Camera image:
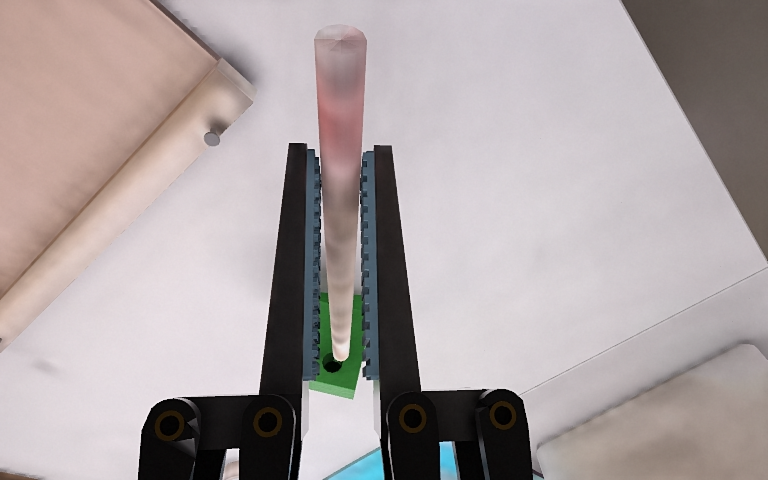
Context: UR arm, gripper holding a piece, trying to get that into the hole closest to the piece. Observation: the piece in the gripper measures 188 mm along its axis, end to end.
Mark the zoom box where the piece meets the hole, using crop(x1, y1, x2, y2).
crop(280, 300, 380, 400)
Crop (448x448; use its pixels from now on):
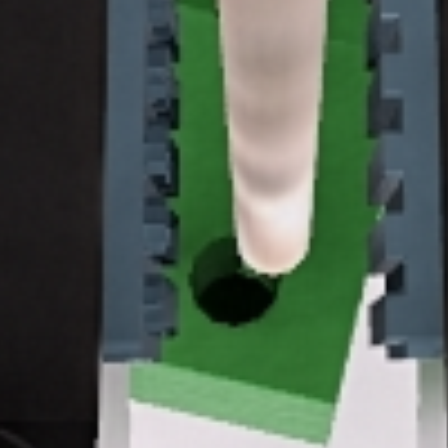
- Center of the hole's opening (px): (235, 279)
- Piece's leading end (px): (273, 239)
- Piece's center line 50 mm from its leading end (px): (273, 62)
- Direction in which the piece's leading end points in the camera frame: [-0.07, 0.55, 0.83]
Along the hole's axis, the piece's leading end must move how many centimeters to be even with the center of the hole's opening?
Unclear when looking along the axis: roughly 0 to 1.3 cm. A side view would settle it.
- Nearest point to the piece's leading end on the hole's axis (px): (234, 265)
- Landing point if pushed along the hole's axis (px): (272, 254)
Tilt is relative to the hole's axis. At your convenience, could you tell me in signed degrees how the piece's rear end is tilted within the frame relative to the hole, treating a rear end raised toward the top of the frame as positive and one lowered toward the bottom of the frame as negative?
+6°
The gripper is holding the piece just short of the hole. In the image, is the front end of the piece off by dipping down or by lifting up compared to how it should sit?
down
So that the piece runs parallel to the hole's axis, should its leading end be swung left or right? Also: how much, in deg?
Left, 1°
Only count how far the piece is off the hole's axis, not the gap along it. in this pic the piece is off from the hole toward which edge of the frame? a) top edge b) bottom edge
a
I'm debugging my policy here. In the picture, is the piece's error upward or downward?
Upward
